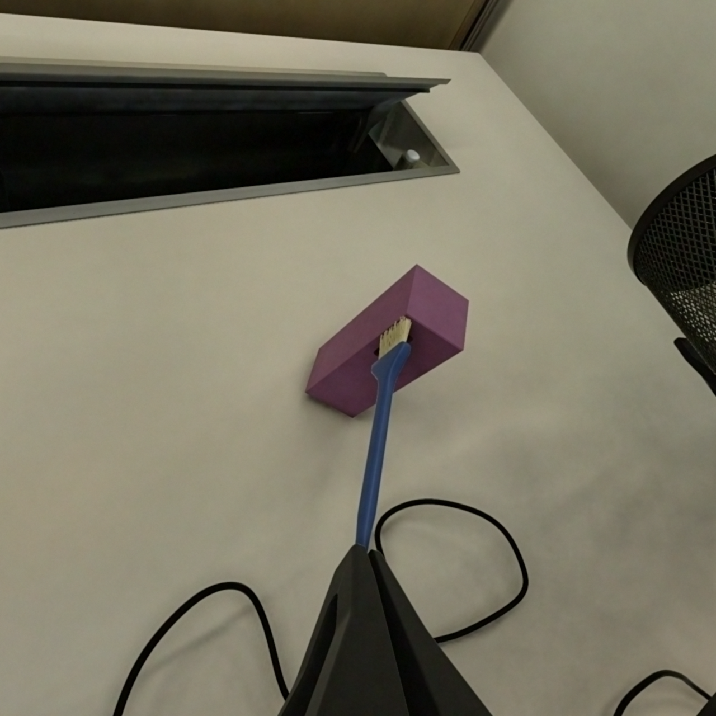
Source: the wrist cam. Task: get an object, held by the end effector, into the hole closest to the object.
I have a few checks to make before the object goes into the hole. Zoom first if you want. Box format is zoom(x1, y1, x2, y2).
zoom(250, 220, 520, 490)
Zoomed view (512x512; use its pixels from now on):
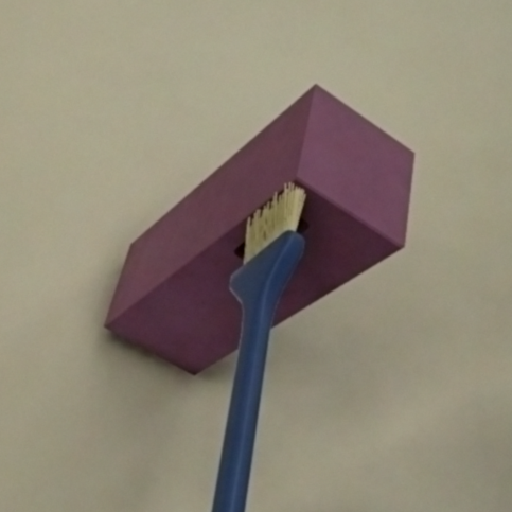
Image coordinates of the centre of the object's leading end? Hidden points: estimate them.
(275, 206)
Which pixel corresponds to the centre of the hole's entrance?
(270, 239)
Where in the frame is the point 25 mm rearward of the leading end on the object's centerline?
(262, 285)
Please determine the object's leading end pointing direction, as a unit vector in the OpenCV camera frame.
[0.16, -0.71, 0.69]
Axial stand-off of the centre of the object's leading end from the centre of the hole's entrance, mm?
2.8 mm
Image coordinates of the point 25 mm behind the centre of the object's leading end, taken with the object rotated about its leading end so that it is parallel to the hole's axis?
(256, 292)
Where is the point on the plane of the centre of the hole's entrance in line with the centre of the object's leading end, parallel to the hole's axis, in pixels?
(276, 197)
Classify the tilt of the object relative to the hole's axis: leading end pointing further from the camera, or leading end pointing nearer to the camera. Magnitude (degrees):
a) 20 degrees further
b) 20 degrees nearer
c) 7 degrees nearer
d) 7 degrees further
d
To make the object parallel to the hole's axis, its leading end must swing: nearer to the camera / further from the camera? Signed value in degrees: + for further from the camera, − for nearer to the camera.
-7
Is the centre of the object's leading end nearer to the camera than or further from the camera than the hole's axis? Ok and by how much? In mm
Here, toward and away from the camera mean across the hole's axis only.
15.5 mm nearer
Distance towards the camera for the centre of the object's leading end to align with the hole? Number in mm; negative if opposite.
-15.5
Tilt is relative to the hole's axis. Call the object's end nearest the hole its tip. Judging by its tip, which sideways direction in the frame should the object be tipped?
Right
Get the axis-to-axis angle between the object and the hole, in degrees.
7
